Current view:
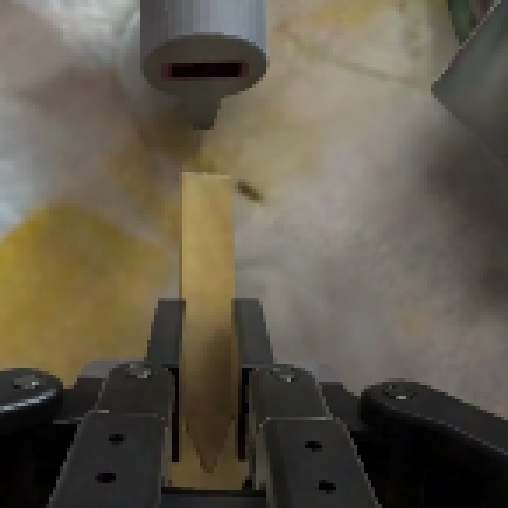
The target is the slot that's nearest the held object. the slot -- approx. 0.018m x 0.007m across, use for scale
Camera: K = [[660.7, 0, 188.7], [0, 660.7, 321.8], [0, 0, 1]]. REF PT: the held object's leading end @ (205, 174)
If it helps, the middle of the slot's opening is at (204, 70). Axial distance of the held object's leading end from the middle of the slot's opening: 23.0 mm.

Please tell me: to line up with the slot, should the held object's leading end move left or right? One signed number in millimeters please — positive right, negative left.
0
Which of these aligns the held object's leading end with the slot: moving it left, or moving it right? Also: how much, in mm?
0 mm
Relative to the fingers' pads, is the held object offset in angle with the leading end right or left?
left
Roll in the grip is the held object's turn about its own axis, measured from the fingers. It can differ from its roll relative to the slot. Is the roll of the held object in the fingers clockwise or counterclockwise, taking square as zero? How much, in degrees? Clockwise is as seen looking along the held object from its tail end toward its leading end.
Unclear from this view: probably between 25 degrees clockwise and 3 degrees counterclockwise. I'd look again from closer, or from another side.
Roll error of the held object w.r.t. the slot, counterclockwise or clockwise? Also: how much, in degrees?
Can't tell exactly from this view: somewhere between 40 degrees clockwise and 12 degrees clockwise. I'd look again from closer, or from another side.
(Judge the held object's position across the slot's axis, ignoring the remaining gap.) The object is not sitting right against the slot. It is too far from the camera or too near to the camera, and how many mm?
Too far from the camera, by 9 mm.
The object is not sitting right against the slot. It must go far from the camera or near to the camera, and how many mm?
Near to the camera, by 9 mm.
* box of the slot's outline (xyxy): [167, 62, 242, 78]
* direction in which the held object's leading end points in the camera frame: [-0.01, -0.99, 0.15]
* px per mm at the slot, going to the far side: 2.1
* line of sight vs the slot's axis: 62 degrees
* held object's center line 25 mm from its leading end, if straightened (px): (208, 270)
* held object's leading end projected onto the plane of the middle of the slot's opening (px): (203, 88)
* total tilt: 1 degree
